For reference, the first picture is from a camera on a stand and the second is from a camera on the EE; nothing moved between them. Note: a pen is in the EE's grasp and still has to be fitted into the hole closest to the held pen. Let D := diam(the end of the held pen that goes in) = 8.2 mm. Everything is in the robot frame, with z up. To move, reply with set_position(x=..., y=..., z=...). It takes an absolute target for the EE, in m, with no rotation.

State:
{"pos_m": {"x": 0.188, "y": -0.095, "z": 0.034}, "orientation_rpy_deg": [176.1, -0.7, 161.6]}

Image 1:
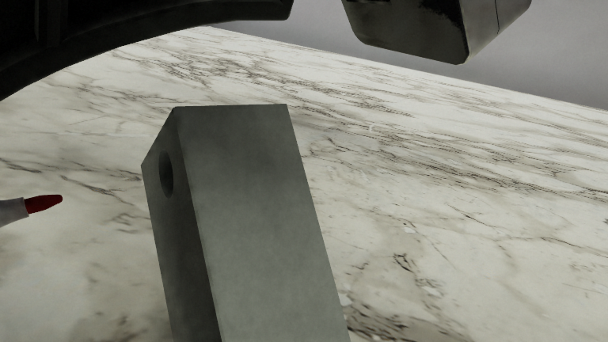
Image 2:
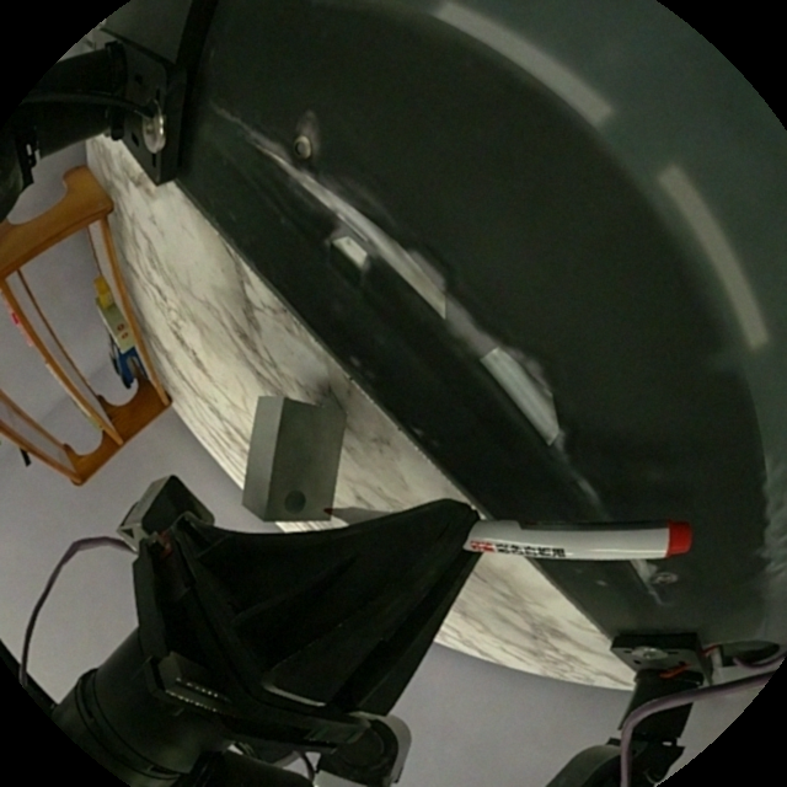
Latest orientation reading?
[176.1, -0.7, 161.6]
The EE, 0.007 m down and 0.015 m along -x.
set_position(x=0.173, y=-0.095, z=0.027)
